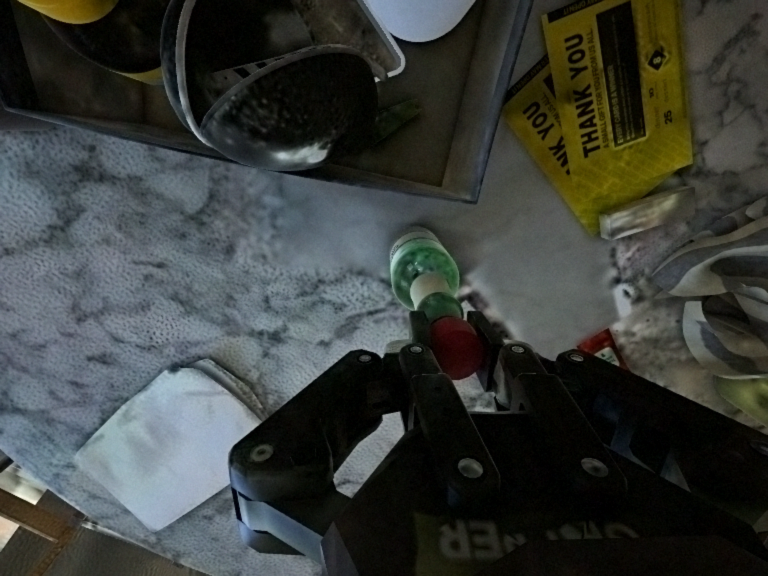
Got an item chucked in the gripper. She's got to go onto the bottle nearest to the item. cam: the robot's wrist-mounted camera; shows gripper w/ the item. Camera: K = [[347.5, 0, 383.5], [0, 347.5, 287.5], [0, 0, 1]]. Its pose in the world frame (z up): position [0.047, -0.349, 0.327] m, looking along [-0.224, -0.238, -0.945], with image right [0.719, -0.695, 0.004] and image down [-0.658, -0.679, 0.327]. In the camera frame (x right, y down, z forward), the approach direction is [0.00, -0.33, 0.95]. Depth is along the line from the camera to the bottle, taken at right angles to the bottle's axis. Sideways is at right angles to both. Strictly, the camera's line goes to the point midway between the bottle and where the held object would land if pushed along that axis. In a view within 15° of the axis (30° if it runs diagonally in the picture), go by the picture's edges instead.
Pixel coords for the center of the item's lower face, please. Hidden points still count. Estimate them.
[449, 339]
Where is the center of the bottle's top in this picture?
[446, 332]
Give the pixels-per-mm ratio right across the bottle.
2.1
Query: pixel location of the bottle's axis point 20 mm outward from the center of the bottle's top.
[454, 352]
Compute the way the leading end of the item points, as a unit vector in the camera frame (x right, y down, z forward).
[0.00, -0.32, 0.95]
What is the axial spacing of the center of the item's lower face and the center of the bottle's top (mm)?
11 mm
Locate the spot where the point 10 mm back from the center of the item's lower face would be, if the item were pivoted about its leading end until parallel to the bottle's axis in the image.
[454, 350]
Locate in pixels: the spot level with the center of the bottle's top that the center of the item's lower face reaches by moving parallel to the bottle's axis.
[445, 328]
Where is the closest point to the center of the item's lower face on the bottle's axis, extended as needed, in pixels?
[450, 343]
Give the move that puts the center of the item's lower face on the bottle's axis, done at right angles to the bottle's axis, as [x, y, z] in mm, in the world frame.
[-1.0, -1.5, 0.0]
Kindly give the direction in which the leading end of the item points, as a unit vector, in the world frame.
[0.00, -0.01, -1.00]
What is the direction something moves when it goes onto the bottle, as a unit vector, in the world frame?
[0.00, 0.00, -1.00]
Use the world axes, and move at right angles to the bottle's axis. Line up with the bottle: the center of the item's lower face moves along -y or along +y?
-y
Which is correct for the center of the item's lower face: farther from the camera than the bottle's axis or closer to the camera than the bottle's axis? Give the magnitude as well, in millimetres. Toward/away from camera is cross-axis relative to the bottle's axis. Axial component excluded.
Closer, 2 mm
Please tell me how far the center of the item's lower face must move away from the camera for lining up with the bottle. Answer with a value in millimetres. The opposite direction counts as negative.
2
